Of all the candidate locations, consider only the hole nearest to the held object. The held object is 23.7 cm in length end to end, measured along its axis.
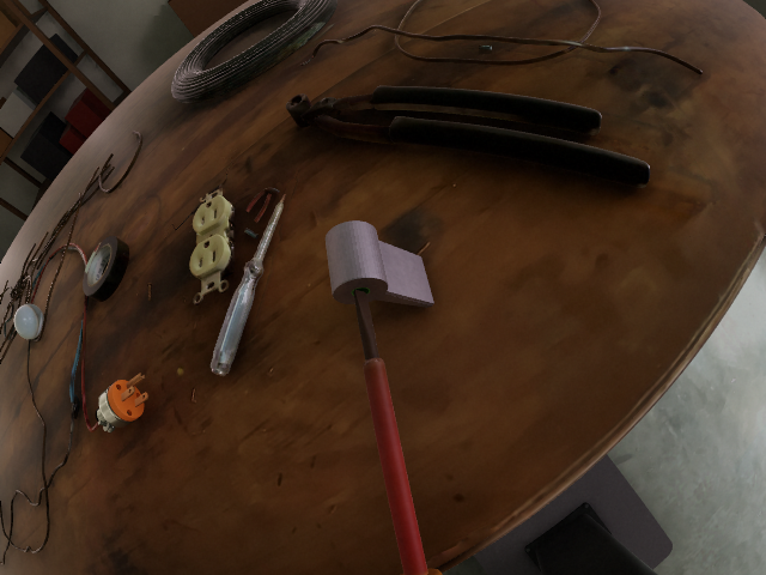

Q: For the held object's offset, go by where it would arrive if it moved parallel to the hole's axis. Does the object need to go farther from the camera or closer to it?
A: Farther from the camera, by 3 mm.
